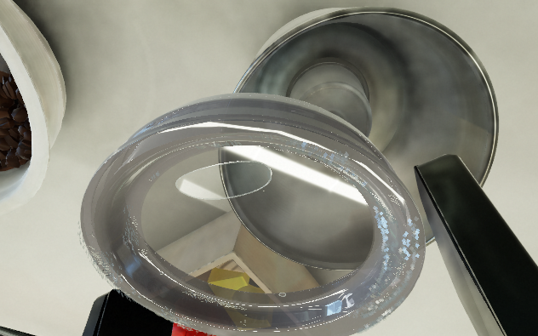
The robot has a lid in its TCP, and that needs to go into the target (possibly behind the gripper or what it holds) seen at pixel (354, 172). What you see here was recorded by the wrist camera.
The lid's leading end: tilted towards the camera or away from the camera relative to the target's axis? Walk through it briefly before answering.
If it were straight, the lid would be seen about 37° from end-on
It's seen about 46° from end-on
Its rear end leans 46 - 37 = 9° away from the camera, so its leading end points towards the camera
Final answer: Towards
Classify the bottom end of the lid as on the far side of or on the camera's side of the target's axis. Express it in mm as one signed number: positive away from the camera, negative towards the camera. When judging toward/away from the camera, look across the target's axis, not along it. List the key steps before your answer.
Leading end at [262, 226], target at [354, 172]
Gap along the axis ≈ 10.5 mm
Pushed straight in, it lands at [266, 206]
Its miss has a component of 28.1 px away from the camera
Scale that way ≈ 2.9 px/mm
Offset = 28.1 / 2.9 = 9.7 mm
Final answer: 9.7
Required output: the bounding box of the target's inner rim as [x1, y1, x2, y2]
[223, 16, 494, 267]
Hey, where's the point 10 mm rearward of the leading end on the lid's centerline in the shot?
[259, 254]
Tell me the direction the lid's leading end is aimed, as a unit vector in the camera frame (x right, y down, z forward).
[-0.01, -0.65, 0.76]
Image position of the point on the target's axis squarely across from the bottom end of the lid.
[361, 189]
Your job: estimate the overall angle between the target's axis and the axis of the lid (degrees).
10
